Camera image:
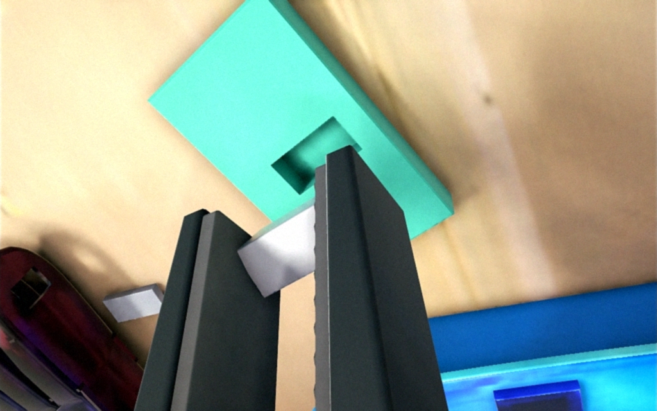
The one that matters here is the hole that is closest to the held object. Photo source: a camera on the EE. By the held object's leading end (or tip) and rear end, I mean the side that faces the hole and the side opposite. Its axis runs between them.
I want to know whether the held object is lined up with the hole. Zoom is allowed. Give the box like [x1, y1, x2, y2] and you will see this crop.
[240, 60, 480, 300]
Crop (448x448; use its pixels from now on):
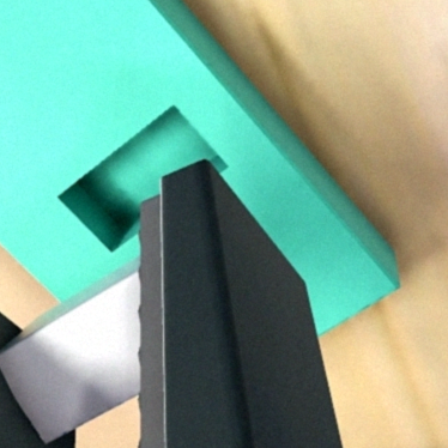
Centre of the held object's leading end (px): [136, 314]
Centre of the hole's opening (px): [141, 182]
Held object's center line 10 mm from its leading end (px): [102, 350]
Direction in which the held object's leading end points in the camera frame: [0.29, -0.30, 0.91]
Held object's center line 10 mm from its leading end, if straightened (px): [121, 373]
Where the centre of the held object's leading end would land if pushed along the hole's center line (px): [170, 180]
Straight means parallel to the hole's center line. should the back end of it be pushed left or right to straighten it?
right
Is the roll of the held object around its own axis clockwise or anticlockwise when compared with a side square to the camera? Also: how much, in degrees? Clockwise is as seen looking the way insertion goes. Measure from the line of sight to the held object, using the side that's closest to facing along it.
Clockwise, 15.1°
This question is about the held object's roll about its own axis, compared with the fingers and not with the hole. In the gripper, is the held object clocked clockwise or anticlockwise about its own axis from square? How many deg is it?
Anticlockwise, 8.8°
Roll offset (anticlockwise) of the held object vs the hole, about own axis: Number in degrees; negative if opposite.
-4.2
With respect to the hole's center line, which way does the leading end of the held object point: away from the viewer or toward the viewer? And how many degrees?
Away, 9.8°
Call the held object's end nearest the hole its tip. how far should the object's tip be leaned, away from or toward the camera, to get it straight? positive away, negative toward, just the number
-9.8°
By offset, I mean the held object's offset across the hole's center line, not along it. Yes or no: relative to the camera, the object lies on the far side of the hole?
No
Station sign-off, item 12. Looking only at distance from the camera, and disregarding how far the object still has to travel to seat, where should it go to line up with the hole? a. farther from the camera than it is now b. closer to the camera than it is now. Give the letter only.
a
